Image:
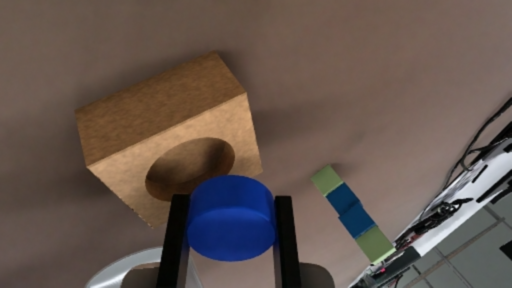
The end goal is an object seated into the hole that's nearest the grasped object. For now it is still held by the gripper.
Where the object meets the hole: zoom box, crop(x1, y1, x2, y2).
crop(120, 80, 320, 280)
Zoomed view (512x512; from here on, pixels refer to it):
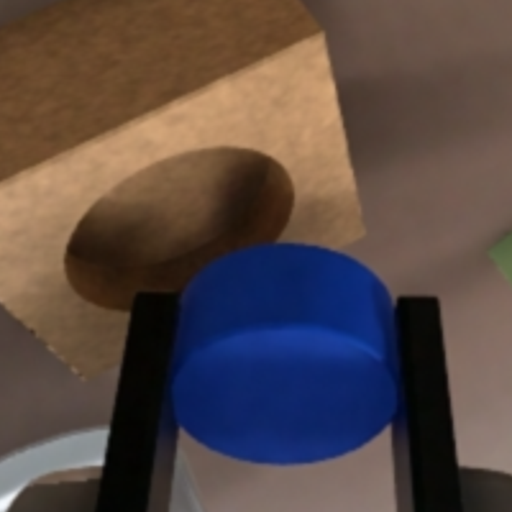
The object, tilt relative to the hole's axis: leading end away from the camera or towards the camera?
Away
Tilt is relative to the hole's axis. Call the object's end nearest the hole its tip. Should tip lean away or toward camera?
toward
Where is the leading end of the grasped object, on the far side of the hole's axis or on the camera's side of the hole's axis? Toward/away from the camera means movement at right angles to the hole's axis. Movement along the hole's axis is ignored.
Far side
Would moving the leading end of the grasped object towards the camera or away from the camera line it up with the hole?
Towards
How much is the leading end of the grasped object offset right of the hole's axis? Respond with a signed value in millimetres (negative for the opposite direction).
9
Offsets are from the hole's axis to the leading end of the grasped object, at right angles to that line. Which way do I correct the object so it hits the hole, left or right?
left
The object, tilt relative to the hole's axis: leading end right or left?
Right
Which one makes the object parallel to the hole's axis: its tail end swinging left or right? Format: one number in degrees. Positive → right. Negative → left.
23
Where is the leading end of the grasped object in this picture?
(287, 320)
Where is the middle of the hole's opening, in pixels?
(186, 235)
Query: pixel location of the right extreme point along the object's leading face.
(392, 299)
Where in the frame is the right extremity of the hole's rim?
(292, 181)
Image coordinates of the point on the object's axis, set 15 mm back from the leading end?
(284, 392)
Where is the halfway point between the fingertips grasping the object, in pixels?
(286, 320)
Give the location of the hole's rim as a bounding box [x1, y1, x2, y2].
[64, 146, 294, 311]
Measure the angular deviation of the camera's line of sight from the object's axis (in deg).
50 deg
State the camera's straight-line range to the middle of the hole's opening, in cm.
13.3 cm
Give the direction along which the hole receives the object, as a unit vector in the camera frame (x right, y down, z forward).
[-0.46, -0.68, 0.57]
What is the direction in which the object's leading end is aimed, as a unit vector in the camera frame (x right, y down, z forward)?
[-0.03, -0.62, 0.78]
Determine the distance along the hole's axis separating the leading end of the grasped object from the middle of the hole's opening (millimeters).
12 mm
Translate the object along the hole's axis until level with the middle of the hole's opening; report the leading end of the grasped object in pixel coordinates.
(259, 268)
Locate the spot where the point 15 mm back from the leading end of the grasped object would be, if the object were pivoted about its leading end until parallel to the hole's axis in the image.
(325, 392)
